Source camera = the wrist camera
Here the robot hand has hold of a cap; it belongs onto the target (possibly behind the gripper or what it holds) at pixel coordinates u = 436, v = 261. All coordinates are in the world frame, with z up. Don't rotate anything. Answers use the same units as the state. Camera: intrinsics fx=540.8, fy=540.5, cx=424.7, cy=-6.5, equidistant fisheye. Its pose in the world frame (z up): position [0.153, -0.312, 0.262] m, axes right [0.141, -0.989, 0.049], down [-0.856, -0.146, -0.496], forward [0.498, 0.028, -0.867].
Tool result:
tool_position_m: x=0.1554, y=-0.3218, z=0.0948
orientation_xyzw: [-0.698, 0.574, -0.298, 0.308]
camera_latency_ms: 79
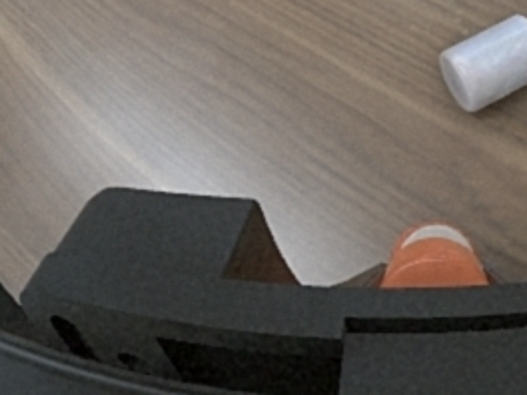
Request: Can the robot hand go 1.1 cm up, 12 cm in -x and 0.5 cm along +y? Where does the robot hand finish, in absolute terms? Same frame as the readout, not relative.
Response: x=0.0354, y=-0.3168, z=0.1058
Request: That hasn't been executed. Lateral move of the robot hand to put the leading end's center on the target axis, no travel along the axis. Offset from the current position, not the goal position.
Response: x=0.0069, y=-0.0004, z=0.0000
